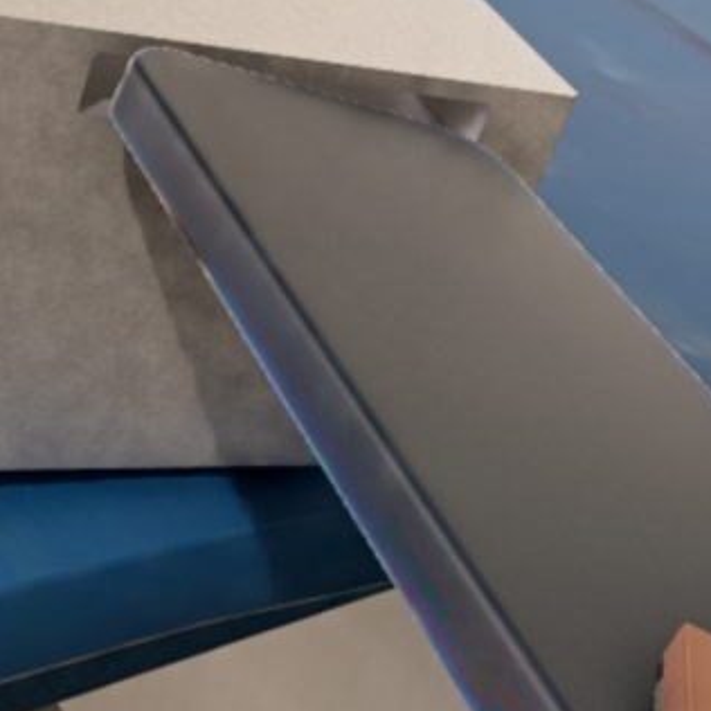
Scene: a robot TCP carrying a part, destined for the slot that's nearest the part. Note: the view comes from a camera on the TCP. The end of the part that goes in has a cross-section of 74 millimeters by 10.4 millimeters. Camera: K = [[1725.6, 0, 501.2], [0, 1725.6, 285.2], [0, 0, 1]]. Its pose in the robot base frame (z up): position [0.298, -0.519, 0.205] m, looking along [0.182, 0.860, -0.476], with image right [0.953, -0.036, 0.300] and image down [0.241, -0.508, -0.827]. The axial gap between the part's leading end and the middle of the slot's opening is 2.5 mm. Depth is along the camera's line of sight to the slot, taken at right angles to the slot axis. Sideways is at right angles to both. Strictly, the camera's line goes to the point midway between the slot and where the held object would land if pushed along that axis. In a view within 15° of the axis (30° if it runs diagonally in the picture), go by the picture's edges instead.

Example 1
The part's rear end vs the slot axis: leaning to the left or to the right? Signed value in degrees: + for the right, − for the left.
0
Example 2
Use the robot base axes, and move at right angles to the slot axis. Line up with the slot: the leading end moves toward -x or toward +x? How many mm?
0 mm
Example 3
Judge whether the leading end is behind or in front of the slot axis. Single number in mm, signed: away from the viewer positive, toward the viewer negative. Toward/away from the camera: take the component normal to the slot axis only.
0
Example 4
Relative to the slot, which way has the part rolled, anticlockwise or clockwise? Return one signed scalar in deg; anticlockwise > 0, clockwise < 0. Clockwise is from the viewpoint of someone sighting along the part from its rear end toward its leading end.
-8
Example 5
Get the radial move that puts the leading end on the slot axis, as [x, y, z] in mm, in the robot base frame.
[0.2, 0.1, -0.2]
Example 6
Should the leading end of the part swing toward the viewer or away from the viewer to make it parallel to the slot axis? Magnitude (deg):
0 deg
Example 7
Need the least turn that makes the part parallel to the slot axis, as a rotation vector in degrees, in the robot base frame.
[0, 0, 0]
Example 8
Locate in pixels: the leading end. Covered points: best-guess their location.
(302, 114)
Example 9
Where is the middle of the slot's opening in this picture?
(297, 108)
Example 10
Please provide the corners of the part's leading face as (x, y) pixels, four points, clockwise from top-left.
(148, 39), (461, 130), (434, 179), (121, 96)
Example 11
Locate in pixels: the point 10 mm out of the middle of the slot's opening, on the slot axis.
(320, 138)
